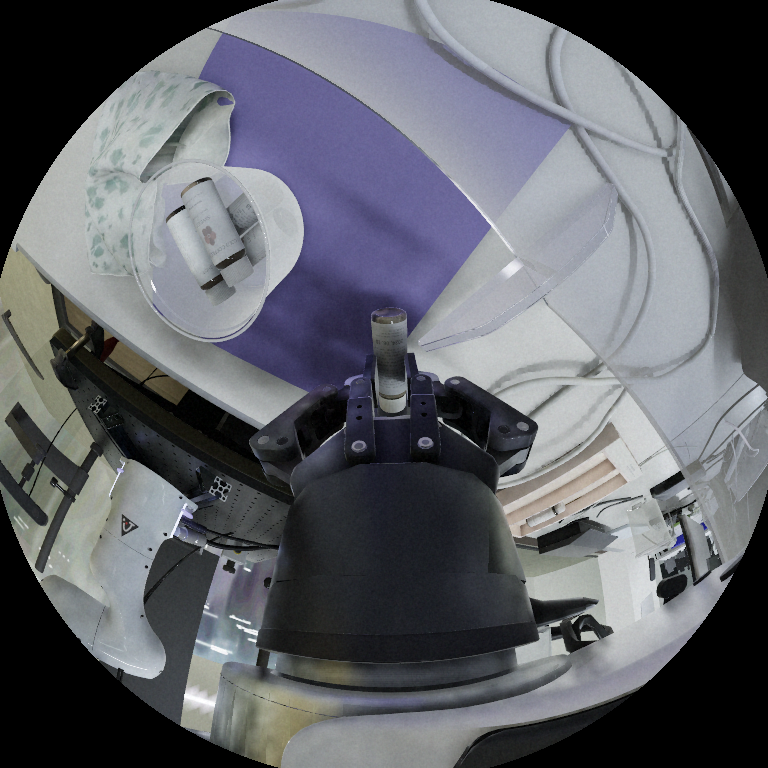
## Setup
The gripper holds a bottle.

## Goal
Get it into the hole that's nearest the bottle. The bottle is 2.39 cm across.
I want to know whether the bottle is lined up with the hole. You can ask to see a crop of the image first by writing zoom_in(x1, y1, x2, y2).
zoom_in(320, 260, 490, 430)
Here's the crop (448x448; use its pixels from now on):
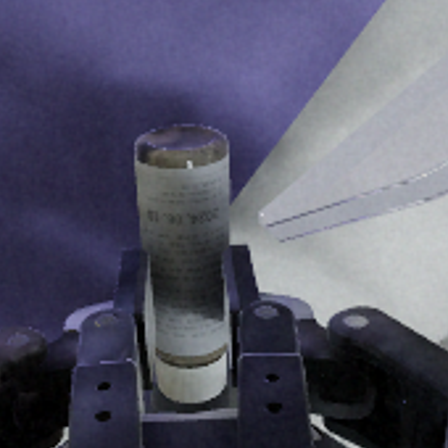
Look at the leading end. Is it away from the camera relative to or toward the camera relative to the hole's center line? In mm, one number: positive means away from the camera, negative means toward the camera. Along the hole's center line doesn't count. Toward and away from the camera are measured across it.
1
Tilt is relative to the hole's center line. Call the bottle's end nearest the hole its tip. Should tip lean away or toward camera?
away
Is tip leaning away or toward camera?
toward
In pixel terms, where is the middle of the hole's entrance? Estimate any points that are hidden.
(190,396)
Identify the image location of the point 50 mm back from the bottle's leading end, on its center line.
(185,235)
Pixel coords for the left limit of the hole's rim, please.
(150,397)
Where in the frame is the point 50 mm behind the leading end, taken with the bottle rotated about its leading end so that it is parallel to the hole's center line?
(187,247)
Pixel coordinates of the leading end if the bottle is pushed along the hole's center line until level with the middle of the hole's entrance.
(192,394)
